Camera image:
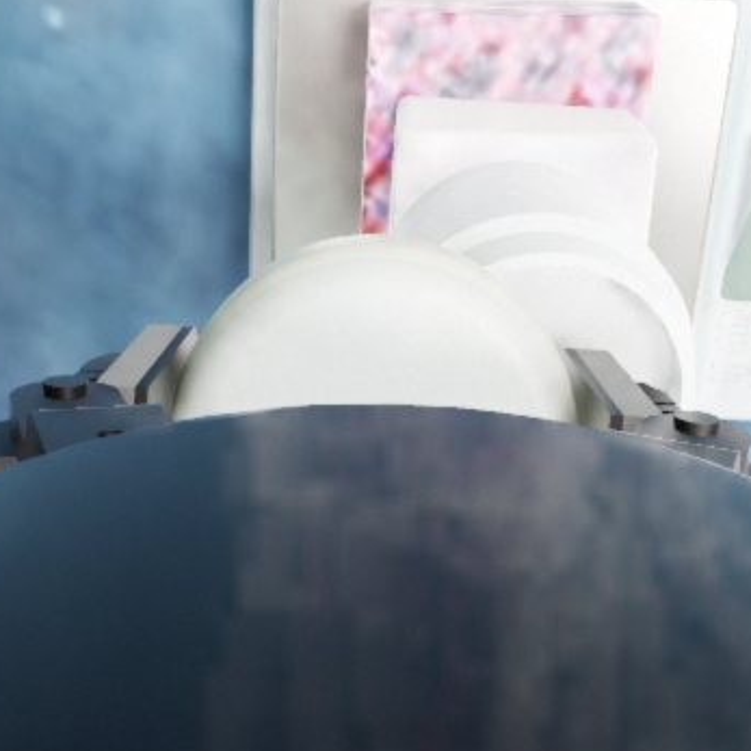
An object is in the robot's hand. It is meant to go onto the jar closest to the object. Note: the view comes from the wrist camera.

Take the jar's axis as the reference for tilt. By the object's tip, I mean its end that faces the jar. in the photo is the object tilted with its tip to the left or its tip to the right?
left

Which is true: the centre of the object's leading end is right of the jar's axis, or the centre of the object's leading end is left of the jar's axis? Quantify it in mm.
Left, 24.9 mm

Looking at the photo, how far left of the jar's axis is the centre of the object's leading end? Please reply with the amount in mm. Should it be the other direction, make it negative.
24.9

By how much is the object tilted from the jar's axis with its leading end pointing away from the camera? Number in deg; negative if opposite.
9

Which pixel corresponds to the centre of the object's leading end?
[373, 425]

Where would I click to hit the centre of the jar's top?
[543, 395]

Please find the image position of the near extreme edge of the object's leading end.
[339, 236]

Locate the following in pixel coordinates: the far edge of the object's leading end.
[405, 604]

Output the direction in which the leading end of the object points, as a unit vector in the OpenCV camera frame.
[0.02, -0.16, 0.99]
